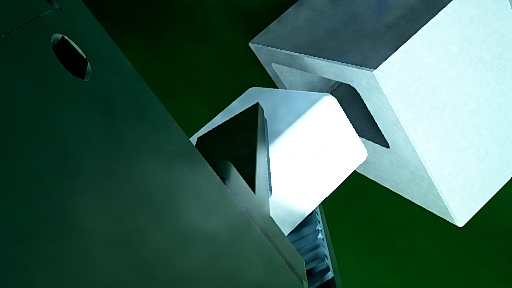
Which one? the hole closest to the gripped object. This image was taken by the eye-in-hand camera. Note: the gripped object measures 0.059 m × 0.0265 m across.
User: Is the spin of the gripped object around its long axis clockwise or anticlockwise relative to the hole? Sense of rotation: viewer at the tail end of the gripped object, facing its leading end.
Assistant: anticlockwise

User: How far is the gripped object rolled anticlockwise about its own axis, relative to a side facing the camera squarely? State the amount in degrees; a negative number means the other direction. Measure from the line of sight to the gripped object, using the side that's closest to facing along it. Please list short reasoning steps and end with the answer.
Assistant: Across its leading end, its midline runs from [288, 87] to [322, 141]
Square to the camera, that would run from [282, 89] to [329, 140]
So it's rolled about 25° clockwise
So: -25

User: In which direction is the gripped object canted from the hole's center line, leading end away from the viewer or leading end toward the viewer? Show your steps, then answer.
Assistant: If it were straight, the gripped object would be seen about 75° from end-on
It's seen about 69° from end-on
Its tail end leans 75 - 69 = 6° toward the viewer, so its leading end points away from the viewer
So: away
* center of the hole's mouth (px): [324, 101]
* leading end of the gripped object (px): [305, 115]
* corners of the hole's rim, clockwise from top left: [269, 61], [354, 85], [393, 151], [302, 112]
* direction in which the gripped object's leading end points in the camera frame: [0.73, -0.64, 0.25]
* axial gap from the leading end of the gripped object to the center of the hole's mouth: 8.6 mm
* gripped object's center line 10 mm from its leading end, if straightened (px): [285, 132]
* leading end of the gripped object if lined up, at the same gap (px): [307, 116]
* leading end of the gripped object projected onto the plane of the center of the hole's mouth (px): [323, 99]
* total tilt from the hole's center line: 6°
